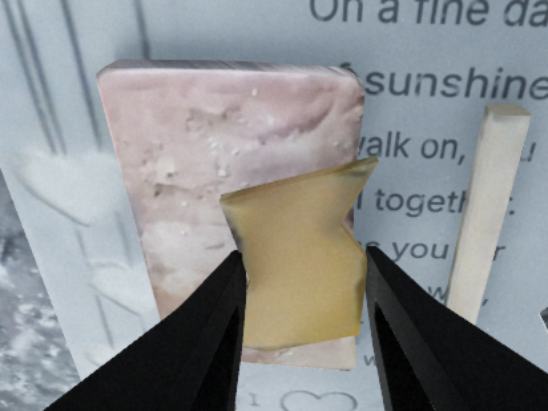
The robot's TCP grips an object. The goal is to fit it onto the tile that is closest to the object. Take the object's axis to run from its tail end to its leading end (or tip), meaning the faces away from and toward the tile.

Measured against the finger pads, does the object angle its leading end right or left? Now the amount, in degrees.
Hard to tell from this view: probably between 6° left and 23° right. A closer look or another angle would help.
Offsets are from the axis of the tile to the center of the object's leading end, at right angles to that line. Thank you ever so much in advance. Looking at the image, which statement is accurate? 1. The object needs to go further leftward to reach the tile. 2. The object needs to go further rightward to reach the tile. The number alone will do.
1
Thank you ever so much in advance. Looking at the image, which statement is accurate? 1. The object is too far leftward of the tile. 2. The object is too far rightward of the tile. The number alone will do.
2
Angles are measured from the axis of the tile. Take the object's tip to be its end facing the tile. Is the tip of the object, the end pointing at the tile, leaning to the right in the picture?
No
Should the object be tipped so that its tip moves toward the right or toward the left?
Its tip should move toward the right.
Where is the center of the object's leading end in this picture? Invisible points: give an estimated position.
[293, 261]
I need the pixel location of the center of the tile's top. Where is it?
[249, 250]
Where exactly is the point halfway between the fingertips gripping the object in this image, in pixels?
[305, 264]
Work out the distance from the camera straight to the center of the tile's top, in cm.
12.3 cm
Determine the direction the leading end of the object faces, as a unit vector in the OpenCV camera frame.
[-0.04, -0.44, 0.90]
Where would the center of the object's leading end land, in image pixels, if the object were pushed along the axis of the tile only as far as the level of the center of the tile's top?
[294, 251]
